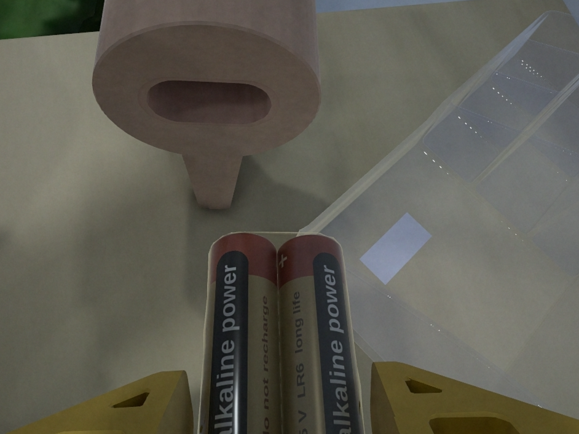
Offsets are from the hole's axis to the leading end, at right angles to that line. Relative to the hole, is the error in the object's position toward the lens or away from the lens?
Toward the lens
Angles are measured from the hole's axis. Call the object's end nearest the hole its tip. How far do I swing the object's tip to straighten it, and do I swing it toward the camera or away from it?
13.0°, toward the camera
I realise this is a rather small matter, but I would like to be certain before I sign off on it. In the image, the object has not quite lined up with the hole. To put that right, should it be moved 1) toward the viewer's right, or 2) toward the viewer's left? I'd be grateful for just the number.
2
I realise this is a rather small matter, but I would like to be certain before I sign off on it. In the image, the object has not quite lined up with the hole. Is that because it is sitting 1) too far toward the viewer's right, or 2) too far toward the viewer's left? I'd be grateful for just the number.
1
